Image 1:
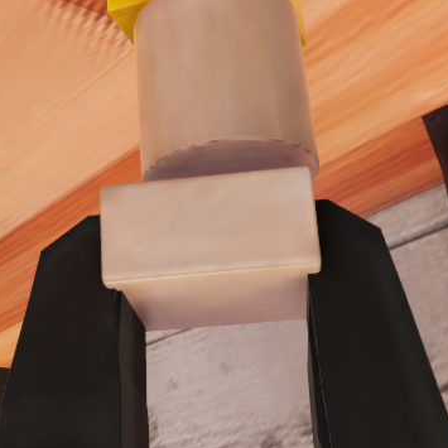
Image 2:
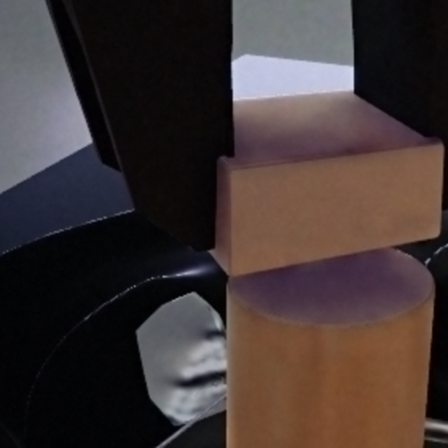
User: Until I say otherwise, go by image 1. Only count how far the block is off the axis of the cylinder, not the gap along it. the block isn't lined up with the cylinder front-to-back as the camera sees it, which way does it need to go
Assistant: back, away from the camera
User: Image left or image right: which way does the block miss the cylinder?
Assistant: Image left
